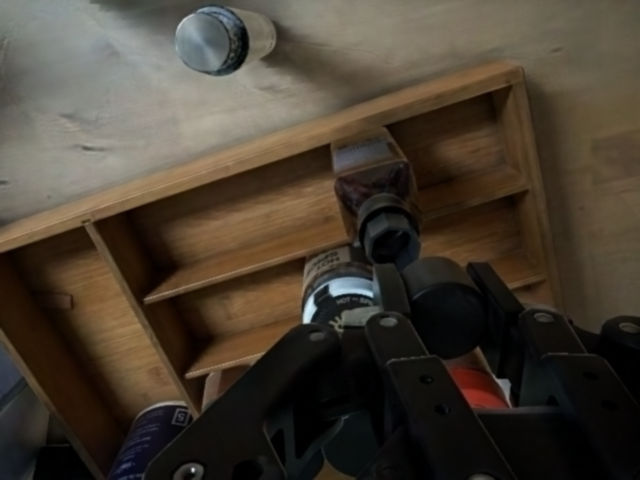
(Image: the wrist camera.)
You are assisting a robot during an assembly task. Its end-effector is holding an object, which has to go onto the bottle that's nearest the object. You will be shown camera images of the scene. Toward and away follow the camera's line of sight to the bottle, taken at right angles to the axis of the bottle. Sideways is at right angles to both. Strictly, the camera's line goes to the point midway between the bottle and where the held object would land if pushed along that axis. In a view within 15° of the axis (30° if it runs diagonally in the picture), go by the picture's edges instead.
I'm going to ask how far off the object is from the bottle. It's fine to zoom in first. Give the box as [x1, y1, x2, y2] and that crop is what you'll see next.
[360, 160, 550, 350]
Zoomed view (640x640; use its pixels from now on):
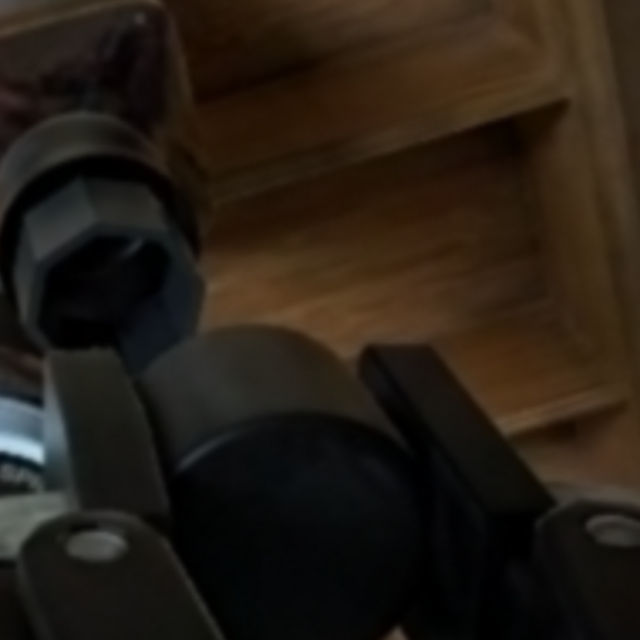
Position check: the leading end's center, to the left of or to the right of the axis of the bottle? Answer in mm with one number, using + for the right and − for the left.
7.5
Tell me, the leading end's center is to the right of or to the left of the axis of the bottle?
right
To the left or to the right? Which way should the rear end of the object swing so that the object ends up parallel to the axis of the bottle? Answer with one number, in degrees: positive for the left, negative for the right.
1
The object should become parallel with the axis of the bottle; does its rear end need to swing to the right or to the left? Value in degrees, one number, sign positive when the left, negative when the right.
1
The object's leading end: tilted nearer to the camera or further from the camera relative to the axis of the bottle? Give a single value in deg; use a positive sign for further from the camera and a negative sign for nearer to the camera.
1
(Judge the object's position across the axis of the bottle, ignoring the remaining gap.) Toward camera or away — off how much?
3.2 mm away from the camera.
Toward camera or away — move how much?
3.2 mm toward the camera.
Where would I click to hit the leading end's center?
[241, 442]
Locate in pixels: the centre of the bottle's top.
[115, 306]
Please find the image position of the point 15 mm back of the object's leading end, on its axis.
[276, 519]
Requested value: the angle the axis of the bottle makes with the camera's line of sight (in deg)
25
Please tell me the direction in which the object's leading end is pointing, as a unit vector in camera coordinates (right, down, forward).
[-0.01, -0.38, 0.93]
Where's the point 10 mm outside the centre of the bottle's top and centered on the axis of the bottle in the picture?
[127, 343]
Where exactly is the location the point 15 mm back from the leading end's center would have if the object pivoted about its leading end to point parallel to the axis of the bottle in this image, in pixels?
[275, 521]
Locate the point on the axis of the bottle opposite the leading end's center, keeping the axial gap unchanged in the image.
[159, 441]
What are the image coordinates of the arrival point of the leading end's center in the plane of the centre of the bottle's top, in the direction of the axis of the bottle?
[184, 307]
